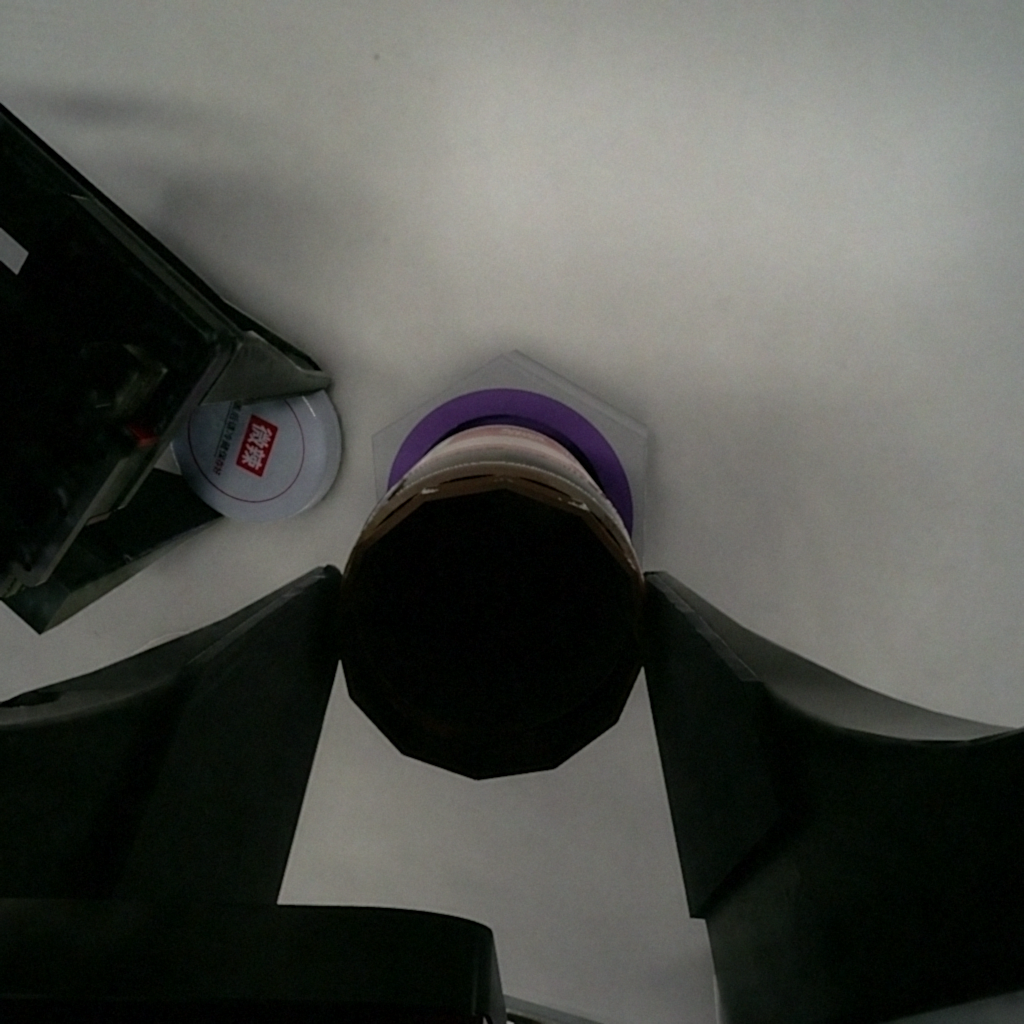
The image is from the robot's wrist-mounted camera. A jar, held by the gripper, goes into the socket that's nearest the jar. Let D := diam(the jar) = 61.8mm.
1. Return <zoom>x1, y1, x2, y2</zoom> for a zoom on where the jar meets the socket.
<zoom>170, 190, 740, 760</zoom>
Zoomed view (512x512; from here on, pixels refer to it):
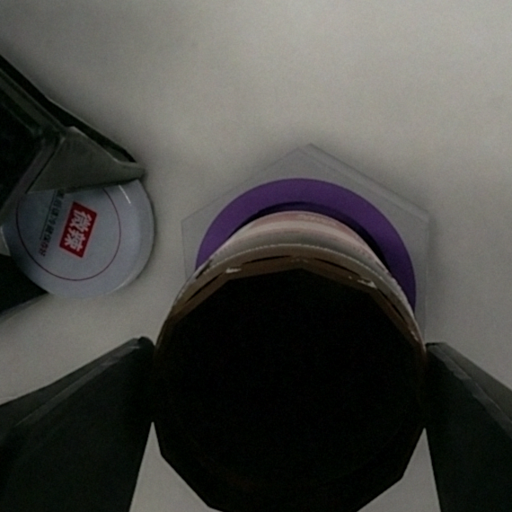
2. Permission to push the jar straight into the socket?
No. Tilt the jar's back end 11° left and 6° down in the image, pivoting on its leading end. Then push it straight in.
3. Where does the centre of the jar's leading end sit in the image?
(296, 300)
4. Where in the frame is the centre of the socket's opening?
(301, 292)
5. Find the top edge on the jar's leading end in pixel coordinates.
(295, 215)
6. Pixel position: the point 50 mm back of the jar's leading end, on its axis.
(293, 338)
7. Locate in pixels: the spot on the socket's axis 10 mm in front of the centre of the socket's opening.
(295, 300)
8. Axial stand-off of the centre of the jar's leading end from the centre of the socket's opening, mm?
11.8 mm
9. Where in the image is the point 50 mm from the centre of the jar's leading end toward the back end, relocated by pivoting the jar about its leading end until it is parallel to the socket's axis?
(257, 354)
